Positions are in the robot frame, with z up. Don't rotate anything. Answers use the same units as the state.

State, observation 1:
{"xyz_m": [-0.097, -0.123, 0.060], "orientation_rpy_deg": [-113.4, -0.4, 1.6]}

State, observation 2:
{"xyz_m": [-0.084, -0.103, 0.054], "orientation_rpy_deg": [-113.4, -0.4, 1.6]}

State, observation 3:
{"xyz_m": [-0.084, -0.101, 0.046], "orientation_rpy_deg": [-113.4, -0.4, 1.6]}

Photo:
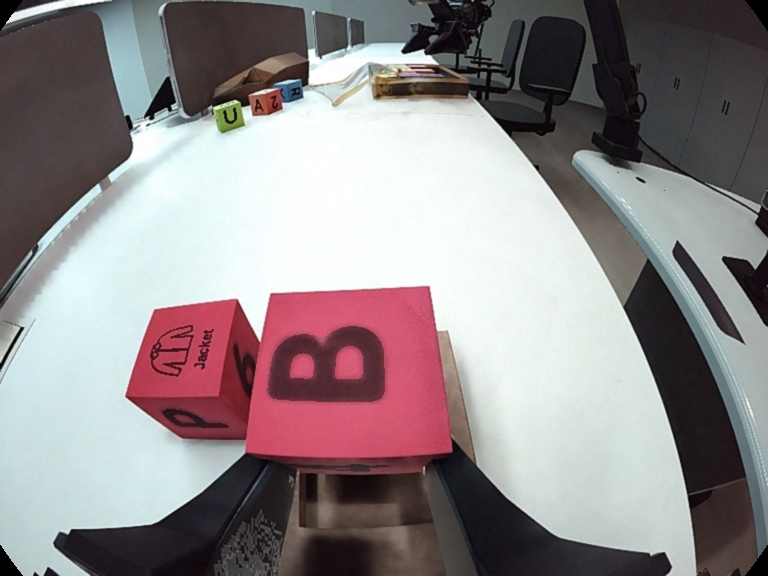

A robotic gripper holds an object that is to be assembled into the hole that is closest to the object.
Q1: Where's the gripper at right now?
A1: [-0.084, -0.101, 0.046]
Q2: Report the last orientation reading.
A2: [-113.4, -0.4, 1.6]
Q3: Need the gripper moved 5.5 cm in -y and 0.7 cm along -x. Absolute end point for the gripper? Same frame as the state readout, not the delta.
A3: [-0.091, -0.156, 0.046]
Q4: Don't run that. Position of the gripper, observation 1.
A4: [-0.097, -0.123, 0.060]
